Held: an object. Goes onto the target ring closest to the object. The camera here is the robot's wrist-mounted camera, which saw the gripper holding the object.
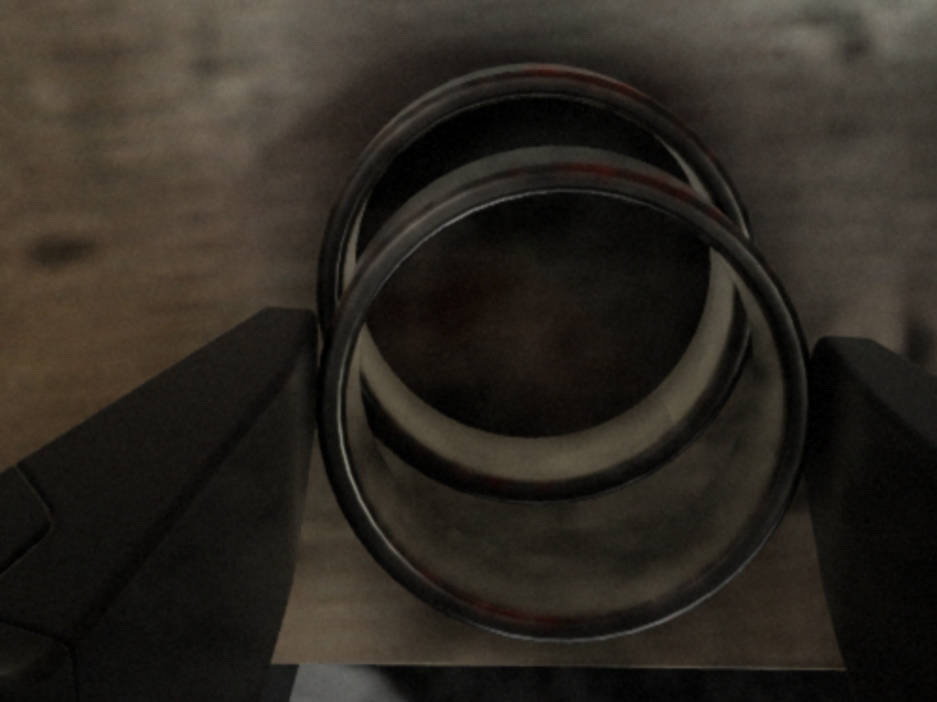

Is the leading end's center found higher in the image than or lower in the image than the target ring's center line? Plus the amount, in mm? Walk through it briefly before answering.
Leading end at [555, 368], target ring at [538, 294]
Gap along the axis ≈ 1.8 mm
Pushed straight on, it lands at [554, 363]
Its miss has a component of 69.0 px toward the bottom of the picture
Scale that way ≈ 11.46 px/mm
Offset = 69.0 / 11.46 = 6.0 mm
=> 6.0 mm lower

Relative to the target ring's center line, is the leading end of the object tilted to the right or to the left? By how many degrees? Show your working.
Leading end at [555, 368]
10 mm back along its center line: [563, 404]
If it were straight, that would be at [562, 402]
The difference has a component of 0.4 px to the right
At about 12.98 px/mm, that's 0.4 / 12.98 = 0.0 mm
Its rear end leans asin(0.0 / 10) = 0° that way
=> 0°

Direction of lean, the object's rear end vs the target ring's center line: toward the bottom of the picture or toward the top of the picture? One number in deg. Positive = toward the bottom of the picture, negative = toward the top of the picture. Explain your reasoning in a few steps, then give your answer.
Leading end at [555, 368]
10 mm back along its center line: [563, 404]
If it were straight, that would be at [562, 402]
The difference has a component of 1.4 px toward the bottom of the picture
At about 12.56 px/mm, that's 1.4 / 12.56 = 0.1 mm
Its rear end leans asin(0.1 / 10) = 1° that way, so its leading end points toward the top of the picture
=> 1

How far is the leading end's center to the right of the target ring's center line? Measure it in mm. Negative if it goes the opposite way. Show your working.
Leading end at [555, 368], target ring at [538, 294]
Gap along the axis ≈ 1.8 mm
Pushed straight on, it lands at [554, 363]
Its miss has a component of 17.2 px to the right
Scale that way ≈ 11.75 px/mm
Offset = 17.2 / 11.75 = 1.5 mm
=> 1.5

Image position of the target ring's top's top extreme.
[540, 67]

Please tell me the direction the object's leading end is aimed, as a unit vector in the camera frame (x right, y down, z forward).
[0.01, -0.16, 0.99]

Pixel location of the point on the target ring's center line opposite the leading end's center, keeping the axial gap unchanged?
[538, 298]

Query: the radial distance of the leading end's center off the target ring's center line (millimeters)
6.2
